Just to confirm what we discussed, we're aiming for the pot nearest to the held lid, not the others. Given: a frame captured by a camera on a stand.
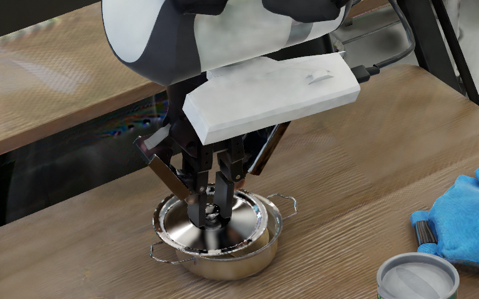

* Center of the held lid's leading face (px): (210, 221)
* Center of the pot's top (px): (225, 223)
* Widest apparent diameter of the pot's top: 115 px
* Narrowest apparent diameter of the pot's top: 70 px
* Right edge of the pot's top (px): (283, 220)
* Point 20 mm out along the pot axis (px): (224, 204)
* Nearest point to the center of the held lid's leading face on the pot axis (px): (225, 217)
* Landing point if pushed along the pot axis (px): (210, 227)

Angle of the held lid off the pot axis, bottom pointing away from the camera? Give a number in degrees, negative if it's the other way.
1

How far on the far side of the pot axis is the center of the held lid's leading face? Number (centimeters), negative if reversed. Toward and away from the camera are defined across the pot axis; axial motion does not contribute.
-0.52

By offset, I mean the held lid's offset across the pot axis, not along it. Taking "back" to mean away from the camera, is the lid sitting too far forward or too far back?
too far forward
